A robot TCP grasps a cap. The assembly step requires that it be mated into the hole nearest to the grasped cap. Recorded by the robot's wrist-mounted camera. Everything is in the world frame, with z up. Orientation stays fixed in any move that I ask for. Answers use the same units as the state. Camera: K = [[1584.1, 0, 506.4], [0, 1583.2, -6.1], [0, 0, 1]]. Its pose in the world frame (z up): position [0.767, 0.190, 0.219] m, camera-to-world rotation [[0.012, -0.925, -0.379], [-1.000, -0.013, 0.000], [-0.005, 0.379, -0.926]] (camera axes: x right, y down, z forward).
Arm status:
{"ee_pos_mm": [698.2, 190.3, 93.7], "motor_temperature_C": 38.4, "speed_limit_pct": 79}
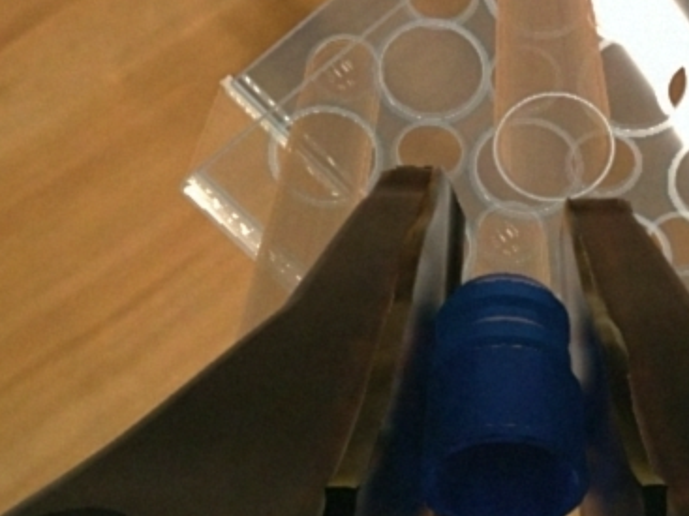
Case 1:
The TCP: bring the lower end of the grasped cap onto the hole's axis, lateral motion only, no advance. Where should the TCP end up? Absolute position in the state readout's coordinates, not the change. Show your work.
Now at [698.2, 190.3, 93.7]
Move by [0.3, -4.8, 0.0]
x: 698.2 + 0.3 = 698.5
y: 190.3 - 4.8 = 185.5
z: 93.7 + 0.0 = 93.7
=> [698.5, 185.5, 93.7]

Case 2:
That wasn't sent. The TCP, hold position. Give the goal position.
[698.2, 190.3, 93.7]
